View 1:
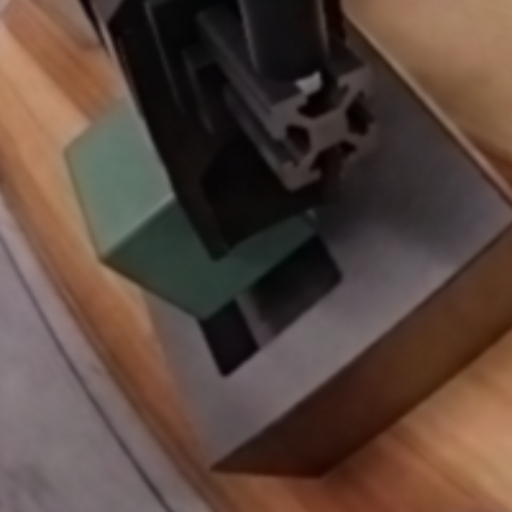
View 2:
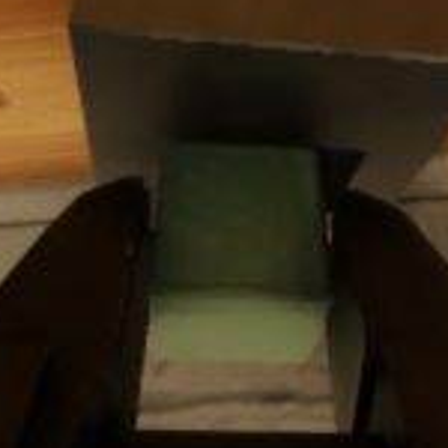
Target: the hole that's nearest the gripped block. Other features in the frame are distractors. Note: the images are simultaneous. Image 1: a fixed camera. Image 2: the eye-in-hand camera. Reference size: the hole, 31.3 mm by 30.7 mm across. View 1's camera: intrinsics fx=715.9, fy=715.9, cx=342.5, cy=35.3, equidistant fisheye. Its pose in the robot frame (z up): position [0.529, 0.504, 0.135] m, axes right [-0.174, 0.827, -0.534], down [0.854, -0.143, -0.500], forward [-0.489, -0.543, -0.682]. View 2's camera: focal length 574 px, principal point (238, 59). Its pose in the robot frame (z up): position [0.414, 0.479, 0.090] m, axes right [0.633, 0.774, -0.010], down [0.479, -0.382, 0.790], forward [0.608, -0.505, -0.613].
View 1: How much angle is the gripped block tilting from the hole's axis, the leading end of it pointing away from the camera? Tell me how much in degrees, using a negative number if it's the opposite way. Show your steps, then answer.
If it were straight, the gripped block would be seen about 46° from end-on
It's seen about 43° from end-on
Its back end leans 46 - 43 = 3° closer to the camera, so its leading end points farther from the camera
Final answer: 3
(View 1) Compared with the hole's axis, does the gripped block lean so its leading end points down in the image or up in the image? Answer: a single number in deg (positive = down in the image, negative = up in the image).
8
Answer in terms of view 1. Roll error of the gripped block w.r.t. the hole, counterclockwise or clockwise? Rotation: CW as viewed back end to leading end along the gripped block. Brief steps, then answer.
Across its leading end, its midline runs from (177, 269) to (289, 178)
Matched to the hole, that would run from (176, 267) to (291, 181)
So it's rolled about 3° counterclockwise
Final answer: Counterclockwise
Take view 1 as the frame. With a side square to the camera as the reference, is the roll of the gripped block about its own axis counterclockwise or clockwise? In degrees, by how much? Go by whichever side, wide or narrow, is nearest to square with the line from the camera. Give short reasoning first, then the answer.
Across its leading end, its midline runs from (177, 269) to (289, 178)
Square to the camera, that would run from (187, 283) to (277, 167)
So it's rolled about 17° clockwise
Final answer: 17° clockwise
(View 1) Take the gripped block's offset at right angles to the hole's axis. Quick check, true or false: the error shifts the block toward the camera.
False
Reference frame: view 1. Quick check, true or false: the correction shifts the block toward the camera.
True
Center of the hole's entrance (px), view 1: (249, 268)
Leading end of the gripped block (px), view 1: (232, 225)
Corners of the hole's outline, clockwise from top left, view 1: (171, 257), (274, 161), (345, 278), (223, 380)
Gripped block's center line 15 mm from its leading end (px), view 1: (187, 190)
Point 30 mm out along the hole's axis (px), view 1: (131, 215)
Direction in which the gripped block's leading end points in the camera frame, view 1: [0.43, 0.60, 0.68]
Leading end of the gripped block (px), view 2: (236, 183)
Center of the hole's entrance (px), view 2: (276, 180)
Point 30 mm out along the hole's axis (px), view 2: (281, 332)
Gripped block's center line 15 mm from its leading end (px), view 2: (235, 251)
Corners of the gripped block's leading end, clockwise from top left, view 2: (163, 136), (318, 143), (297, 223), (165, 218)
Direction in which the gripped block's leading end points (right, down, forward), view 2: [0.00, -0.69, 0.72]
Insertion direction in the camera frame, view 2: [0.01, -0.79, 0.61]
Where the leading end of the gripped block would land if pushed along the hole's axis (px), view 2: (236, 173)
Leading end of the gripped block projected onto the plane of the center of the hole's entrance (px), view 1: (239, 229)
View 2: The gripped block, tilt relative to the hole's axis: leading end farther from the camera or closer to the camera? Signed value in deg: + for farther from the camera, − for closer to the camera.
9
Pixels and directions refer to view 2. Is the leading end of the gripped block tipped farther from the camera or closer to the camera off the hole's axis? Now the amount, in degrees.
9° farther
